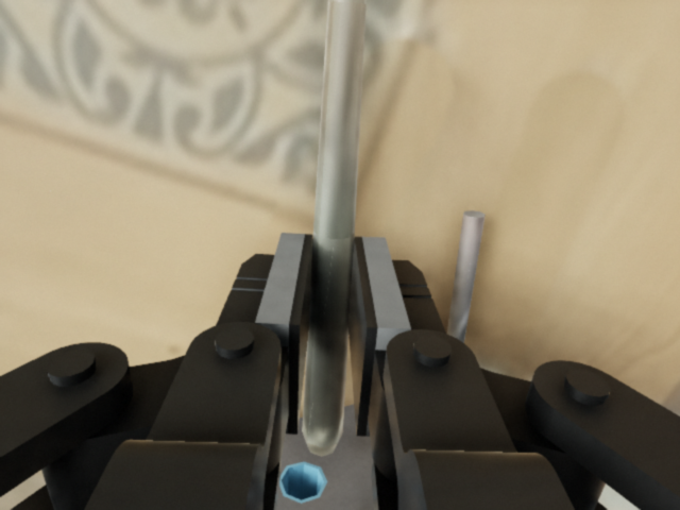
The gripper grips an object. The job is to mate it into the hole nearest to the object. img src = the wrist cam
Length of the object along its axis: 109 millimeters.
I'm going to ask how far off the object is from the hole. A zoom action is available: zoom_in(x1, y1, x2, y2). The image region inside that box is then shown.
zoom_in(200, 280, 430, 510)
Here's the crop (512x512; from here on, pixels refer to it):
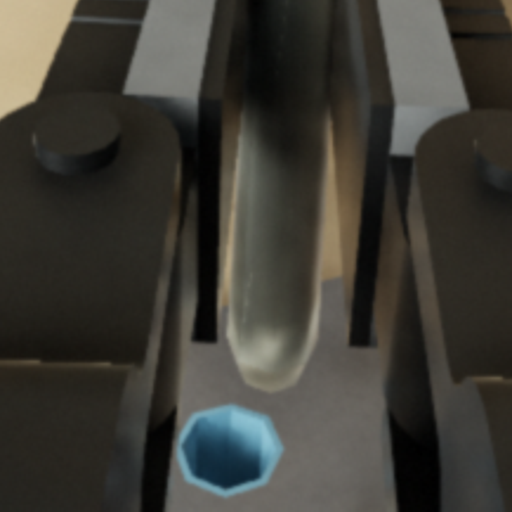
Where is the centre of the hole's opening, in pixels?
[228, 447]
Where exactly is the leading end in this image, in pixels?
[271, 365]
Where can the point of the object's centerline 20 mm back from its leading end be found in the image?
[278, 230]
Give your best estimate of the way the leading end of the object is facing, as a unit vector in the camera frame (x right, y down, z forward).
[-0.06, 0.91, 0.41]
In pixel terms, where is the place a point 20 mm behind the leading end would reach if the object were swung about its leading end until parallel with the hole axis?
[280, 230]
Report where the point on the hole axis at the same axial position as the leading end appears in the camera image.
[231, 393]
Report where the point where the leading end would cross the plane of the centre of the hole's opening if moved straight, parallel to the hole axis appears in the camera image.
[267, 418]
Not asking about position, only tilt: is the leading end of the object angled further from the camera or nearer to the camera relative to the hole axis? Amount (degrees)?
0°
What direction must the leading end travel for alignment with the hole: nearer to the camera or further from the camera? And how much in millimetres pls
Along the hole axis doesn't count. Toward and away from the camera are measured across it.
4.4 mm nearer
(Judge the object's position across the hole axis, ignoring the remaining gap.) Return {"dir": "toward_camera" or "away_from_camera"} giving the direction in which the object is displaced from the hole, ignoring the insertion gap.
{"dir": "away_from_camera"}
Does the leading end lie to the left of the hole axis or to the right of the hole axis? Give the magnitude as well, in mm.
4.4 mm right
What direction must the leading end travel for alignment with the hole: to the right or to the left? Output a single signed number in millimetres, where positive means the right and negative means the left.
-4.4
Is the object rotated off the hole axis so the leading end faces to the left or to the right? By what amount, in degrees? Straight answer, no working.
0°
